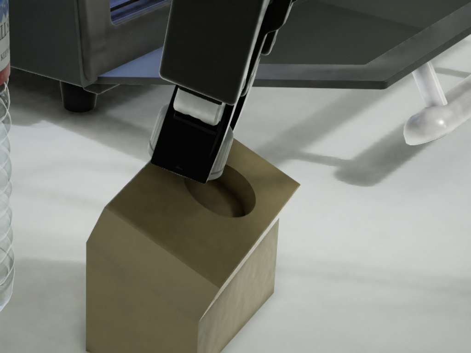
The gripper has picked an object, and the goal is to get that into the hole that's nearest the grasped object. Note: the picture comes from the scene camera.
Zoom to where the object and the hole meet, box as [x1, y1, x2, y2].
[80, 40, 320, 280]
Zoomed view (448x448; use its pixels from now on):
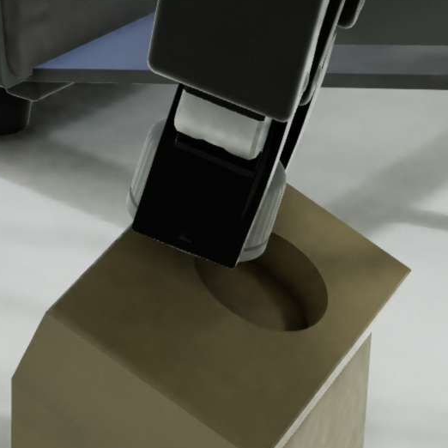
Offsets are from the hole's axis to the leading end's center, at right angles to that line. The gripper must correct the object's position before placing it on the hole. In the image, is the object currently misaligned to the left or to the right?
To the left
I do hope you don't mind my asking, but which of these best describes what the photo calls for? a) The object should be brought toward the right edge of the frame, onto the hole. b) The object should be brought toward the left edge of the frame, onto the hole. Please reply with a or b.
a
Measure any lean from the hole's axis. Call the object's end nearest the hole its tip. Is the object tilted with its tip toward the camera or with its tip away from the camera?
It's tilted 13° with its tip toward the camera.
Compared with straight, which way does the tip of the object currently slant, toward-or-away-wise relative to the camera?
Toward the camera
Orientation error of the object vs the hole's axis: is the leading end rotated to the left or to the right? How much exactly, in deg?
9° right
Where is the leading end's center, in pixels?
[196, 222]
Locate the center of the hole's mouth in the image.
[260, 275]
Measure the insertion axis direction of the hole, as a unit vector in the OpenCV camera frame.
[-0.39, 0.66, 0.64]
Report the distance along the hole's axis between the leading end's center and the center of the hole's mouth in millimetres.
8.6 mm
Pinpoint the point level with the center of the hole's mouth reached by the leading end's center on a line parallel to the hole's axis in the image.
[180, 251]
